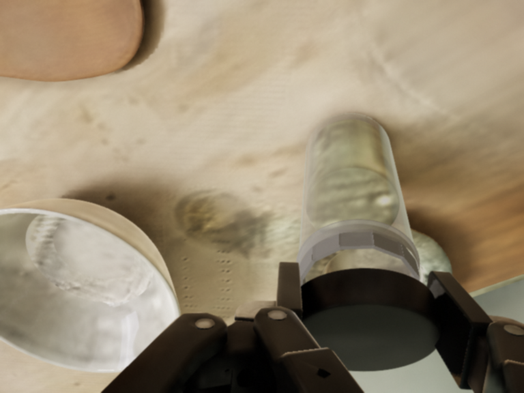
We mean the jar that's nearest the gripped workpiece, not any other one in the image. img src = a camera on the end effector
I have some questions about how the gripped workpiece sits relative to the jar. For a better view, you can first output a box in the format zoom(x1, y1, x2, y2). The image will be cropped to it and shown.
zoom(240, 133, 500, 393)
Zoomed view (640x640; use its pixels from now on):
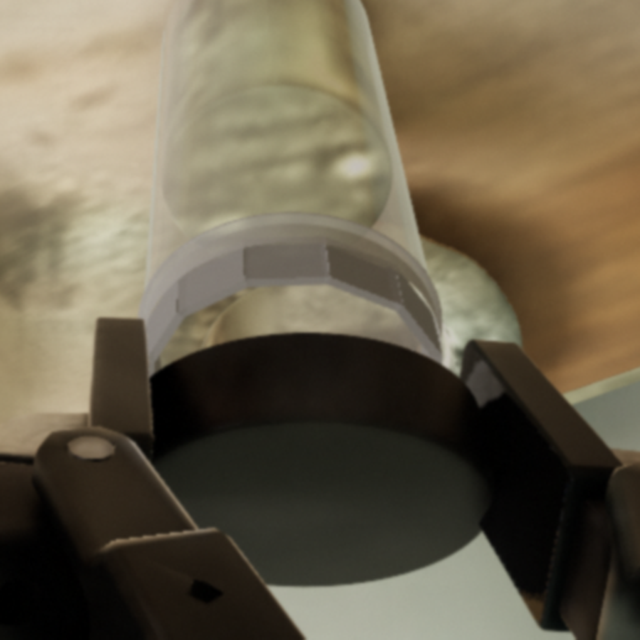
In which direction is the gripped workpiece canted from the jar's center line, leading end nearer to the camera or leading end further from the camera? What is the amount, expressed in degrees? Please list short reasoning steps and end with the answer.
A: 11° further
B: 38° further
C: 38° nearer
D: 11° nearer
If it were straight, the gripped workpiece would be seen about 49° from end-on
It's seen about 60° from end-on
Its back end leans 60 - 49 = 11° further from the camera, so its leading end points nearer to the camera
Final answer: D
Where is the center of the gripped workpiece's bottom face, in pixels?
[296, 431]
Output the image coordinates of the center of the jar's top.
[291, 387]
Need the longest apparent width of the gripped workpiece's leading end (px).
358 px
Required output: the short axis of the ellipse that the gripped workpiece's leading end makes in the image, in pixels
179 px
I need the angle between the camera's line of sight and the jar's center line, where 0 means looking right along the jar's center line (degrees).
47°
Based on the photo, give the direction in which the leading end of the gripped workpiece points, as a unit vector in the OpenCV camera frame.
[0.07, -0.73, 0.68]
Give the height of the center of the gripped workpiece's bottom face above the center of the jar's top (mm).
7.7 mm
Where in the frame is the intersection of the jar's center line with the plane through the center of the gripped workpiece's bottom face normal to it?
[295, 428]
